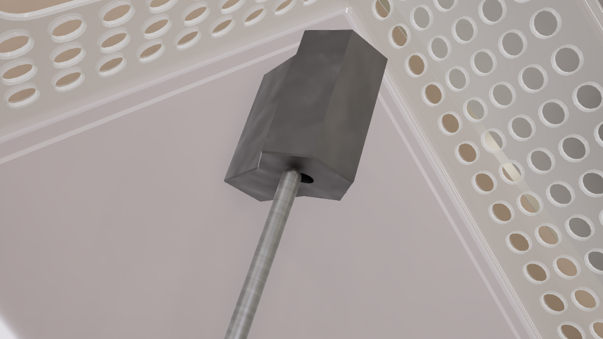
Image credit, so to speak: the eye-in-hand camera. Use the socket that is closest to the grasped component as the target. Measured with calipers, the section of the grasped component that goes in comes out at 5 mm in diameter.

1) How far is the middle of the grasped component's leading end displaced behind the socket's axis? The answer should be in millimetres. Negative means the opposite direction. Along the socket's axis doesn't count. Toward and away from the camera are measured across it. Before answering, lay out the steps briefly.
Leading end at [294, 168], socket at [302, 178]
Gap along the axis ≈ 0.1 mm
Pushed straight in, it lands at [294, 168]
Its miss has a component of 6.5 px toward the viewer
Scale that way ≈ 1.48 px/mm
Offset = 6.5 / 1.48 = 4.4 mm
Final answer: -4.4
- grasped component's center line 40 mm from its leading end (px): [241, 320]
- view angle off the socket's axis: 68°
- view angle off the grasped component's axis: 67°
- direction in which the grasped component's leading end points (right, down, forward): [0.30, -0.87, 0.40]
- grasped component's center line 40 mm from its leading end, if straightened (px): [244, 321]
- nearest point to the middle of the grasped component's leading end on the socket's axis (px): [302, 178]
